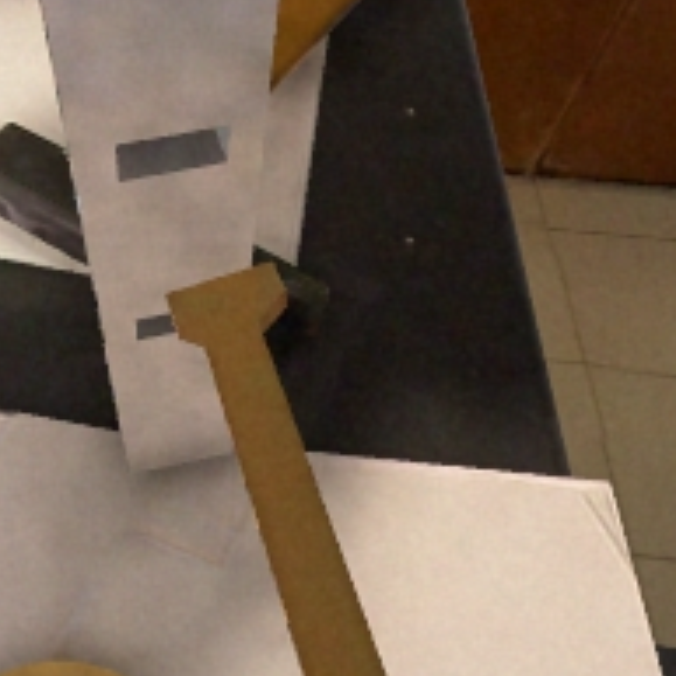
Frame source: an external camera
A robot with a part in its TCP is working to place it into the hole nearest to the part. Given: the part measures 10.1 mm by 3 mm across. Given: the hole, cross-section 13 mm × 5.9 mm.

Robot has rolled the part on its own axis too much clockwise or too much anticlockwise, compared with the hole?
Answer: anticlockwise
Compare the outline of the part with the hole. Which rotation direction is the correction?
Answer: Clockwise
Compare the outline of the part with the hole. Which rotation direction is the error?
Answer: Counterclockwise
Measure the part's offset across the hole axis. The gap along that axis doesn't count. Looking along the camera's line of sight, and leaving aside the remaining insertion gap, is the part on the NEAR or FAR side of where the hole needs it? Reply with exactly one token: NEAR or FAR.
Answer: NEAR
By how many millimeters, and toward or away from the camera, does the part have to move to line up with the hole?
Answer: 4.4 mm away from the camera.
